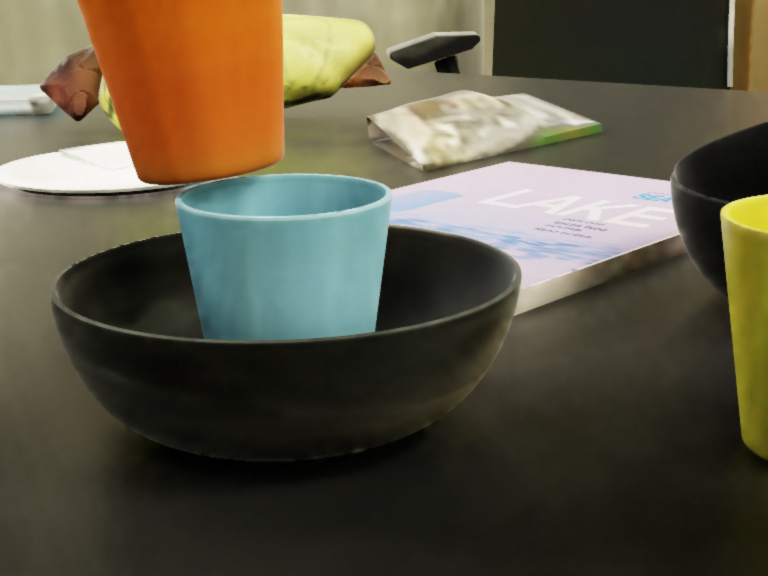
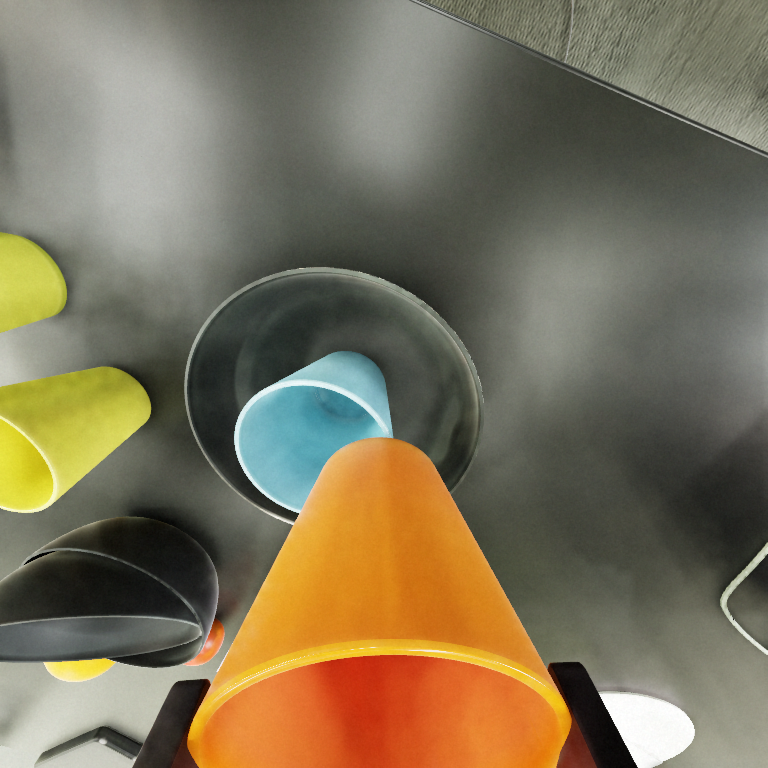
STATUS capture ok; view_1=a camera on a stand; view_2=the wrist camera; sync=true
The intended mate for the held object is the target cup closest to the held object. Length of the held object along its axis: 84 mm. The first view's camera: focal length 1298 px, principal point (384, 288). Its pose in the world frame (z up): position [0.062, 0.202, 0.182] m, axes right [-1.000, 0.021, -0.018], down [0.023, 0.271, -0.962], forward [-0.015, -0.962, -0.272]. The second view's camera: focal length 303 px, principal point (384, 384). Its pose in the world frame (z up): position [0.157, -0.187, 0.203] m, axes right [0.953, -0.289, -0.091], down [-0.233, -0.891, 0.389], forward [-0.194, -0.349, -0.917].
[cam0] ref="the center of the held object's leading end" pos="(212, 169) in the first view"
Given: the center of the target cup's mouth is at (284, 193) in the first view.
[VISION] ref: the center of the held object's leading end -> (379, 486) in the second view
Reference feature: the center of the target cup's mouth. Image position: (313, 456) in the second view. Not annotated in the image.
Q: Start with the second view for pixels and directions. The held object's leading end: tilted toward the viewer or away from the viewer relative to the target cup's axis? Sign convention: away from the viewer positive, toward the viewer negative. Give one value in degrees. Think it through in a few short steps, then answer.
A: Leading end at (379, 486)
50 mm back along its center line: (380, 596)
If it were straight, that would be at (362, 598)
The difference has a component of 6.1 px toward the viewer
At about 2.1 px/mm, that's 6.1 / 2.1 = 2.9 mm
Its rear end leans asin(2.9 / 50) = 3° that way, so its leading end points away from the viewer
=> +3

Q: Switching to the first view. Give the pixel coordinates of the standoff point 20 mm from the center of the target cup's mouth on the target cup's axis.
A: (282, 138)

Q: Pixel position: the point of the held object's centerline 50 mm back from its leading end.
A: (188, 34)

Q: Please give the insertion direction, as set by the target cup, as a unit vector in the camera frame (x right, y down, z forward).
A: [0.02, 0.96, 0.27]

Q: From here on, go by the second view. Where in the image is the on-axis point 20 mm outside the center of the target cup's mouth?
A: (299, 485)

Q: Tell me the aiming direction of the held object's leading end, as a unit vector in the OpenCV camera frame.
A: [-0.02, -0.37, 0.93]

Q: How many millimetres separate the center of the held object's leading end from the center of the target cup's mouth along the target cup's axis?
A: 5.9 mm

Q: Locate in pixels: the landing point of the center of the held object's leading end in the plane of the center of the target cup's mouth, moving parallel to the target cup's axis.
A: (380, 477)

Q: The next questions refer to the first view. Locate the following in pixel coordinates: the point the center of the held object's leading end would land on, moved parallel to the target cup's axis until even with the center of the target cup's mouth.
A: (213, 184)

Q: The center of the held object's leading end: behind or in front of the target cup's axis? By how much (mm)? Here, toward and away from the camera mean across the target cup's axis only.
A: behind, 21.4 mm

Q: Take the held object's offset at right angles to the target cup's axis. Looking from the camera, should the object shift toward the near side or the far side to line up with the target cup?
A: Near side

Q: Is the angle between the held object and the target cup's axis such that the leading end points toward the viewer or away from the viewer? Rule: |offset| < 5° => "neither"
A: neither
